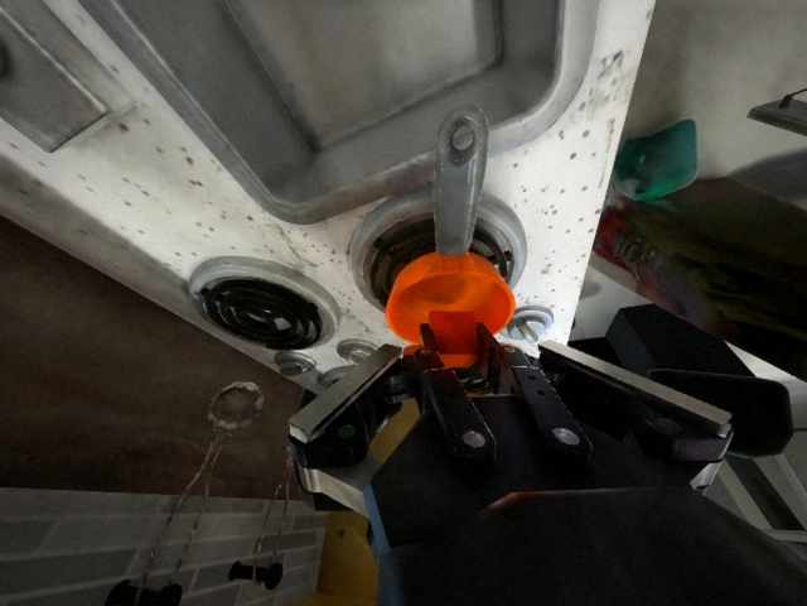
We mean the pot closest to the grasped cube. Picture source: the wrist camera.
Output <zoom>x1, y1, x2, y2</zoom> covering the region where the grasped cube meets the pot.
<zoom>310, 170, 550, 410</zoom>
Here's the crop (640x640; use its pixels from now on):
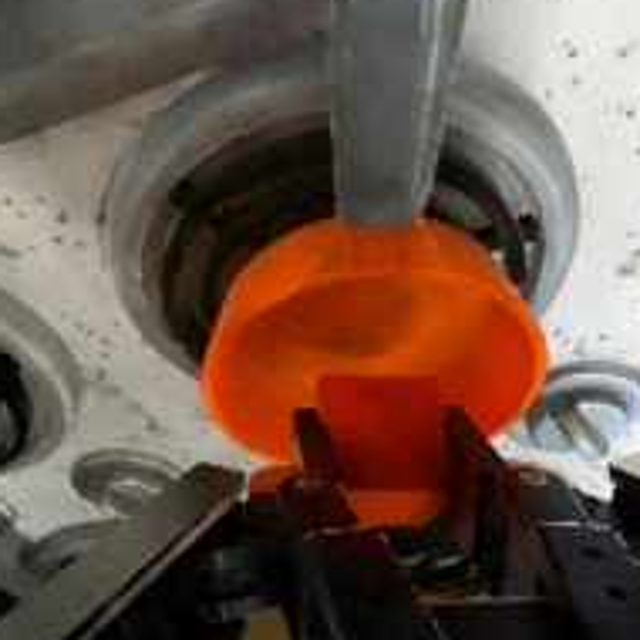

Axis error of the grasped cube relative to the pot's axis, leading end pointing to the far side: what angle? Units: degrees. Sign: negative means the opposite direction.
-10

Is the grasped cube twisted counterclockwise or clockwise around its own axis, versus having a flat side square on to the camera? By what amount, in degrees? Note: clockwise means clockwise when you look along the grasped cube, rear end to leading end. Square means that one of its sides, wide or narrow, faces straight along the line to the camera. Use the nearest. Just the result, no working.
clockwise, 14°

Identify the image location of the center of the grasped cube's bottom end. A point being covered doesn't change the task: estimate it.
[368, 400]

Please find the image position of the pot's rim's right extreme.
[537, 374]

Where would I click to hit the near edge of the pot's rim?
[356, 278]

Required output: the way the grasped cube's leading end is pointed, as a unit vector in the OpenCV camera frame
[-0.01, -0.87, 0.50]

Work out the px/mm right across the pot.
3.9

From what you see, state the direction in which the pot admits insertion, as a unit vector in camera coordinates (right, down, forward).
[0.02, -0.77, 0.64]

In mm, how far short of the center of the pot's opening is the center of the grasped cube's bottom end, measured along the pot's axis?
2.9 mm

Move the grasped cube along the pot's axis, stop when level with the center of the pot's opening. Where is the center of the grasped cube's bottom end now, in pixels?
[367, 391]

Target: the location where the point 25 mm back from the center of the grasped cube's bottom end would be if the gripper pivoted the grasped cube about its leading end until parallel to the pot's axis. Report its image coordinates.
[377, 486]

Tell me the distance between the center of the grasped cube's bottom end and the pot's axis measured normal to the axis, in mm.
0.7 mm
